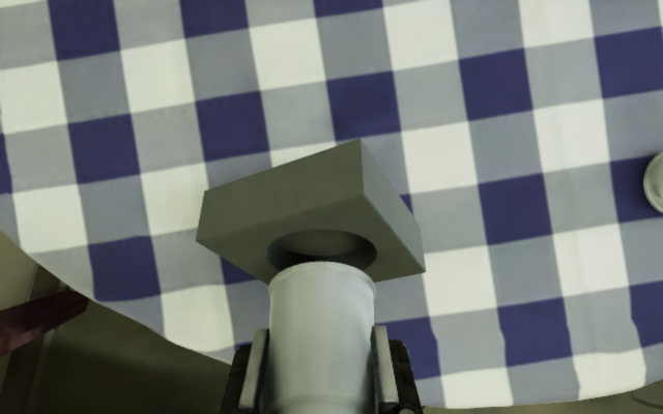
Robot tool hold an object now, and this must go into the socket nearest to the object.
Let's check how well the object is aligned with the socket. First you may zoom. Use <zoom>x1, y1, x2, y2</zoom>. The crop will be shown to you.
<zoom>130, 110, 420, 400</zoom>
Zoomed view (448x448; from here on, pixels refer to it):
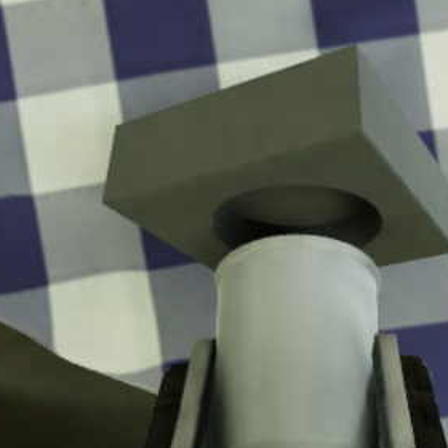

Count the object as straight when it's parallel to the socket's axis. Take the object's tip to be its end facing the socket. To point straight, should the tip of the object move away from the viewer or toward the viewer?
toward

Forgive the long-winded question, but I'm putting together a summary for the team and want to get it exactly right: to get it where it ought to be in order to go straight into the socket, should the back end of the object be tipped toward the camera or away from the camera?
Away
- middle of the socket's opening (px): (296, 226)
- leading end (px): (297, 281)
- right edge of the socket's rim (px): (382, 226)
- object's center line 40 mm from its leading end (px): (296, 430)
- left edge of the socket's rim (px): (210, 226)
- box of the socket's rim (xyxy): [210, 184, 382, 260]
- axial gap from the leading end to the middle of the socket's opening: 15.1 mm
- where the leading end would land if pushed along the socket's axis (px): (297, 231)
